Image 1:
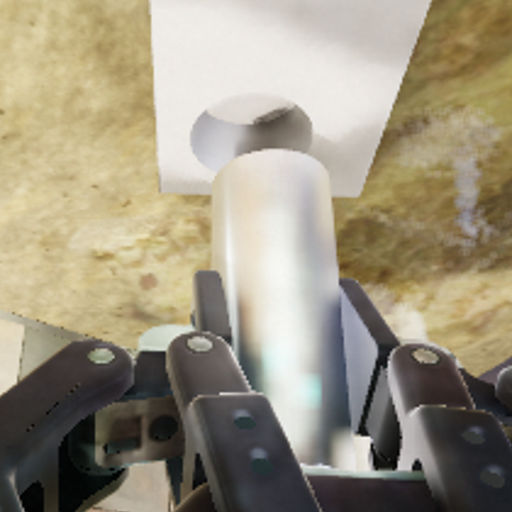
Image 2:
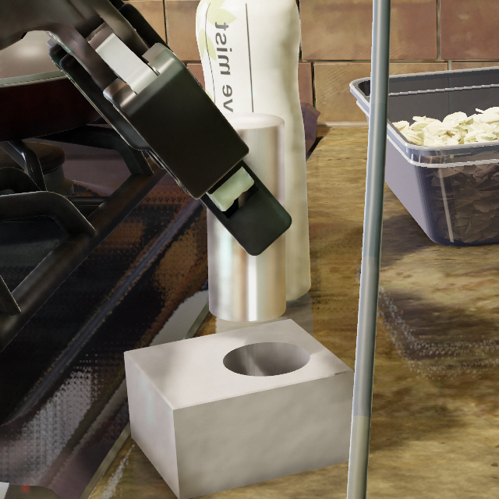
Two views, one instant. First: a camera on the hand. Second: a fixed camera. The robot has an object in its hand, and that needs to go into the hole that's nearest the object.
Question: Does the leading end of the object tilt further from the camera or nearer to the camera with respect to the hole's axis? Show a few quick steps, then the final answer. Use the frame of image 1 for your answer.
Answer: Leading end at [269, 184]
50 mm back along its center line: [276, 358]
If it were straight, that would be at [276, 353]
The difference has a component of 5.6 px further from the camera
At about 1.76 px/mm, that's 5.6 / 1.76 = 3.2 mm
Its rear end leans asin(3.2 / 50) = 4° that way, so its leading end points nearer to the camera
Answer: nearer
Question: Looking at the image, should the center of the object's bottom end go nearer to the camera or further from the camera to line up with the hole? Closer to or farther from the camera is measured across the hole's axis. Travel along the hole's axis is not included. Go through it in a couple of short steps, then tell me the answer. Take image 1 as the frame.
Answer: Image 1: leading end at [269, 184], hole at [250, 139]
Image 2: leading end at [247, 310], hole at [266, 358]
Let g be the gap along the axis, d the offset away from image 1's camera, and s the offset to the right in image 1
s ≈ 4.9 mm
In image 1 it looks 12.2 mm out along the axis: 0.74 g + 0.67 d - 0.01 s = 12.2
In image 2 it looks -6.7 mm across the axis (right is positive): 0.89 d - 0.46 s = -6.7
Solving: g = 21.1 mm, d = -5.0 mm
Answer: further
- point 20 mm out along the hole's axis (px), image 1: [252, 193]
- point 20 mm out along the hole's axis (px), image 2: [263, 313]
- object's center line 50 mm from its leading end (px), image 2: [247, 191]
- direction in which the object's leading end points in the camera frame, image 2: [0.00, 0.96, 0.29]
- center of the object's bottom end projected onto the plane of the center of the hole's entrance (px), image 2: [250, 357]
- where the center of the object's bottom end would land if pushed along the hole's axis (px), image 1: [267, 126]
